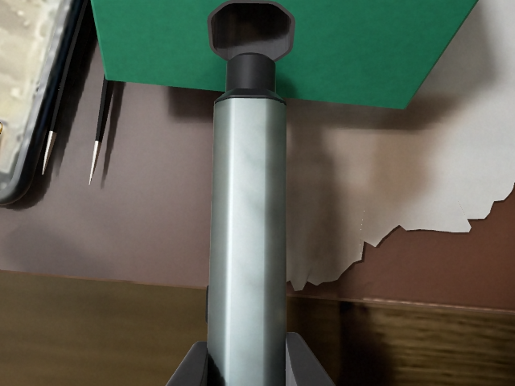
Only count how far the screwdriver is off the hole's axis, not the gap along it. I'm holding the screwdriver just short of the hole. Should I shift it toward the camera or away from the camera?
I should shift it toward the camera.

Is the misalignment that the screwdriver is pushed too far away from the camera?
Yes

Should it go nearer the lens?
Yes

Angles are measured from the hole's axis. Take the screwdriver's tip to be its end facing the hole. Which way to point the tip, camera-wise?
Away from the camera.
